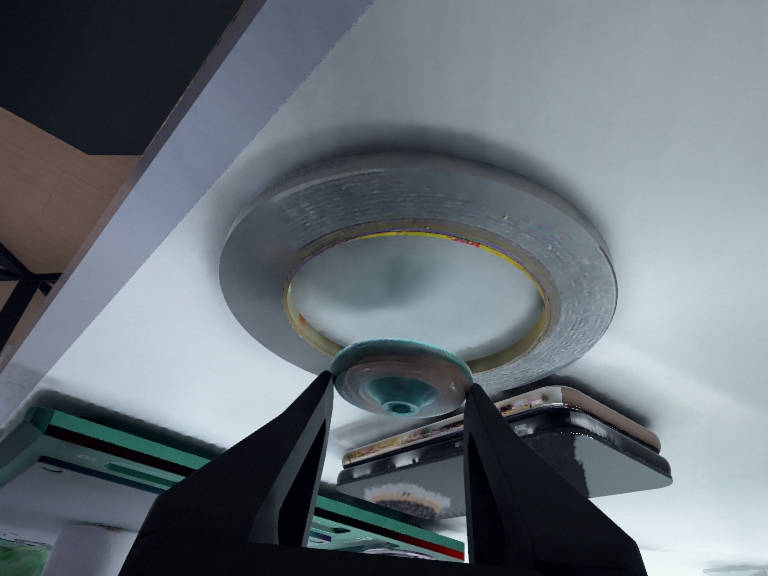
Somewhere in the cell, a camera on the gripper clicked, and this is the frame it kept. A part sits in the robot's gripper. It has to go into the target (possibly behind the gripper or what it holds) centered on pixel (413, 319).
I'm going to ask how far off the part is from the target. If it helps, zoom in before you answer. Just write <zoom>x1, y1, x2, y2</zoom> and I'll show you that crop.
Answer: <zoom>210, 40, 640, 470</zoom>
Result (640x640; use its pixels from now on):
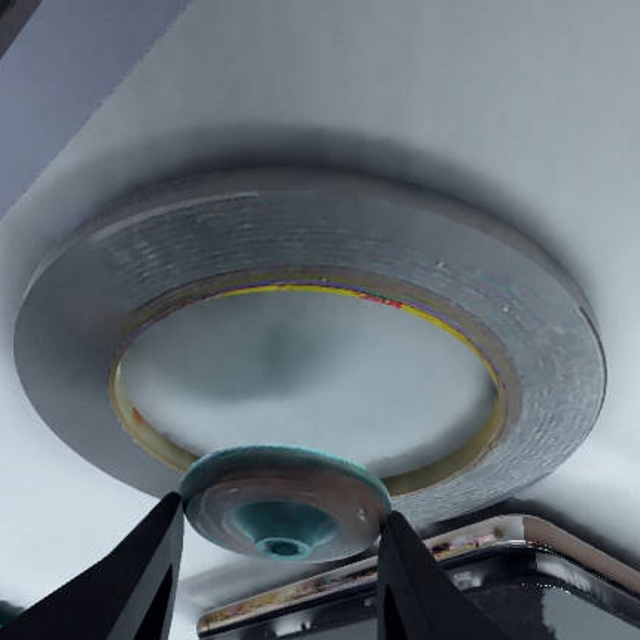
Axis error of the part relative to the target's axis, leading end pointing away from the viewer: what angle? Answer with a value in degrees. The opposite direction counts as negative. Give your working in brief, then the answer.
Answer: If it were straight, the part would be seen about 62° from end-on
It's seen about 63° from end-on
Its back end leans 63 - 62 = 1° away from the viewer, so its leading end points toward the viewer
Answer: -1
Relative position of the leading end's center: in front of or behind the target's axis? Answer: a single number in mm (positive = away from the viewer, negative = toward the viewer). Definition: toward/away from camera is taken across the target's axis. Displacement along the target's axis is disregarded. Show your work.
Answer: Leading end at (285, 488), target at (303, 416)
Gap along the axis ≈ 12.7 mm
Pushed straight in, it lands at (290, 436)
Its miss has a component of 21.1 px away from the viewer
Scale that way ≈ 2.49 px/mm
Offset = 21.1 / 2.49 = 8.5 mm
Answer: 8.5
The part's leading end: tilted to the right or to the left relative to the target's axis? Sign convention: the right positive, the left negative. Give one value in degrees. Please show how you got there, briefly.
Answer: Leading end at (285, 488)
10 mm back along its center line: (281, 533)
If it were straight, that would be at (281, 533)
The difference has a component of 0.3 px to the left
At about 4.98 px/mm, that's 0.3 / 4.98 = 0.1 mm
Its back end leans asin(0.1 / 10) = 1° that way, so its leading end points to the right
Answer: 1
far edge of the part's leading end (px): (282, 529)
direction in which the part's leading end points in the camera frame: [0.10, -0.81, 0.58]
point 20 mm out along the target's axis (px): (296, 503)
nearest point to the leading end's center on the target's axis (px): (298, 469)
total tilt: 1°
